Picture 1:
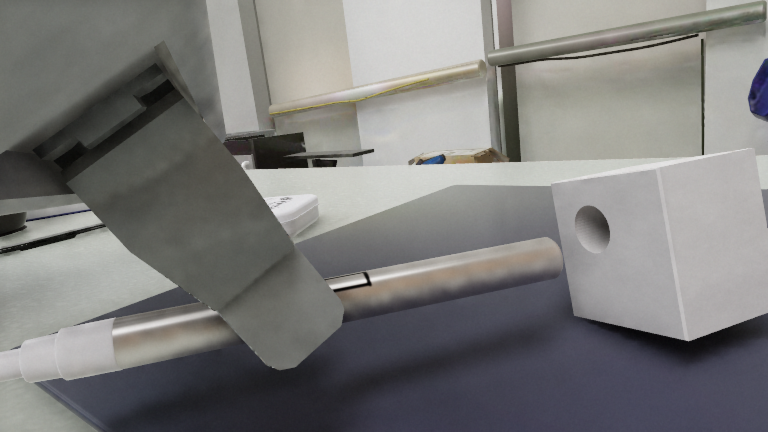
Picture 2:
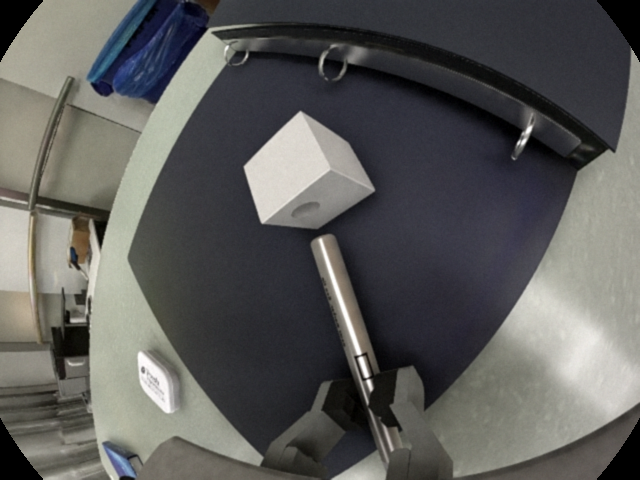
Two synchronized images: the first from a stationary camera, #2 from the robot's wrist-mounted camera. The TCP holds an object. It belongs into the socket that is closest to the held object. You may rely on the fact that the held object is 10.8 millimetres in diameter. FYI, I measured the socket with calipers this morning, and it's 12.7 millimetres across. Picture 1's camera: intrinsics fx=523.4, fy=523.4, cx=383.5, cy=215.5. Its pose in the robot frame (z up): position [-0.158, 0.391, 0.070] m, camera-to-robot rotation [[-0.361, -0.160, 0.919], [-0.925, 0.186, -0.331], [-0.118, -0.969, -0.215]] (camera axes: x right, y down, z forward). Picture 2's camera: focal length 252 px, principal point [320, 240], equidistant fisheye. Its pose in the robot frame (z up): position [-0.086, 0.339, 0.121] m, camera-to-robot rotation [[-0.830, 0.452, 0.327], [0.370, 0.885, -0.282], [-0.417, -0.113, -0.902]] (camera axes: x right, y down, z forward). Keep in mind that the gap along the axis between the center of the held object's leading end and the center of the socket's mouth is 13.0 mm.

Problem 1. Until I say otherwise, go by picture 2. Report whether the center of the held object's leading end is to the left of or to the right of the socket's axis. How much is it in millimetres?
right, 2 mm
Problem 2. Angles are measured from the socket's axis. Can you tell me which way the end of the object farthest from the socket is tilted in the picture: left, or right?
Left
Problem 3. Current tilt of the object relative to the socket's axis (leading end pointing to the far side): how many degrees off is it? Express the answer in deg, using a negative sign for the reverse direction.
0
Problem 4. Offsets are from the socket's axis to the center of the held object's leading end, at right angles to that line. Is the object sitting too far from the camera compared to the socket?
Yes
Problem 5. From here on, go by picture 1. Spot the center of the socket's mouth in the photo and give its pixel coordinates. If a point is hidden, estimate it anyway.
[591, 229]
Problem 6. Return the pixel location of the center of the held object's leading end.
[552, 257]
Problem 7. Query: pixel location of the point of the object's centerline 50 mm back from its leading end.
[363, 294]
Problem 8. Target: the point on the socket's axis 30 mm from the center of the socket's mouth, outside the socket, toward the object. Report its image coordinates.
[493, 253]
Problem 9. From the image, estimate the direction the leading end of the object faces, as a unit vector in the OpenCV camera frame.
[0.95, -0.15, 0.27]
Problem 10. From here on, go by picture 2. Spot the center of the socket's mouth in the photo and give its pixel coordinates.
[305, 210]
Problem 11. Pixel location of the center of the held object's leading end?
[322, 238]
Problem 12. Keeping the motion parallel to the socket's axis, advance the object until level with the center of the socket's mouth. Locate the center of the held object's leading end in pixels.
[311, 212]
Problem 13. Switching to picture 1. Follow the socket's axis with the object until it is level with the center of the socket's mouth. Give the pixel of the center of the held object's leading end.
[592, 246]
